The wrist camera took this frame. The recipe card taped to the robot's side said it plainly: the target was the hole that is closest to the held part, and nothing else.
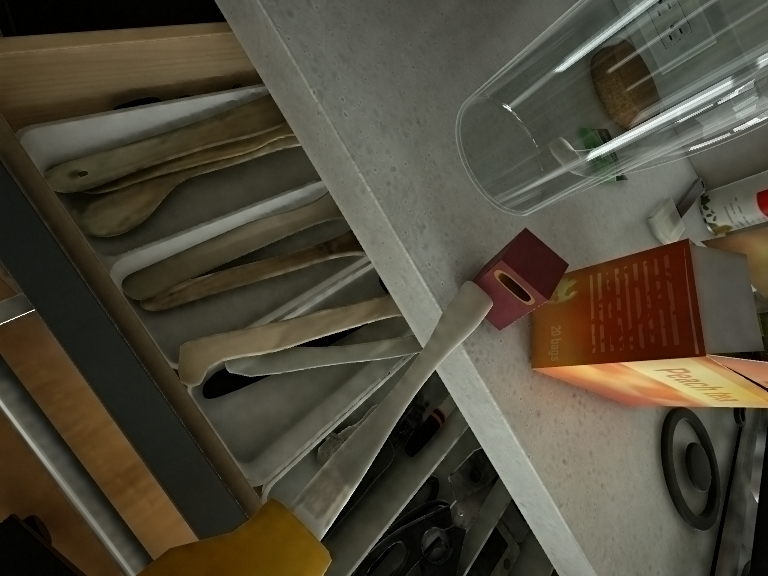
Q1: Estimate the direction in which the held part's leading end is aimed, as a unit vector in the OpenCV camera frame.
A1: [0.56, -0.53, 0.64]
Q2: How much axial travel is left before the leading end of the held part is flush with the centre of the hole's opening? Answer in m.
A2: 0.0058 m
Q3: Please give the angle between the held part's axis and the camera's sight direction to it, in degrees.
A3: 41 degrees
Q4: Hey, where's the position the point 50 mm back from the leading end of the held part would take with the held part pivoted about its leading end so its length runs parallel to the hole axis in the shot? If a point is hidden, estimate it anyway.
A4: x=440, y=344
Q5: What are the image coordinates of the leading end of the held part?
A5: x=480, y=291
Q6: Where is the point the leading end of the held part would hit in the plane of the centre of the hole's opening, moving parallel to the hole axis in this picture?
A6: x=484, y=285
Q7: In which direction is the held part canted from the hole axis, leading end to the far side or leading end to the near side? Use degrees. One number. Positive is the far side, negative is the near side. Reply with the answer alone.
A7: +6
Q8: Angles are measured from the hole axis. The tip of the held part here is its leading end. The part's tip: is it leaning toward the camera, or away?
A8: away
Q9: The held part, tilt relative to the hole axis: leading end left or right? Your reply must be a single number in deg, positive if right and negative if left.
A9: -1
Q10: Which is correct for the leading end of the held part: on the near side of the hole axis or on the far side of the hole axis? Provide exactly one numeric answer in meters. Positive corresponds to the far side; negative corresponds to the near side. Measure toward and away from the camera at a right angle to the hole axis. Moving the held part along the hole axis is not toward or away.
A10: +0.0129
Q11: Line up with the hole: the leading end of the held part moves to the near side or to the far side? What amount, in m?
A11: Near side, 0.0129 m
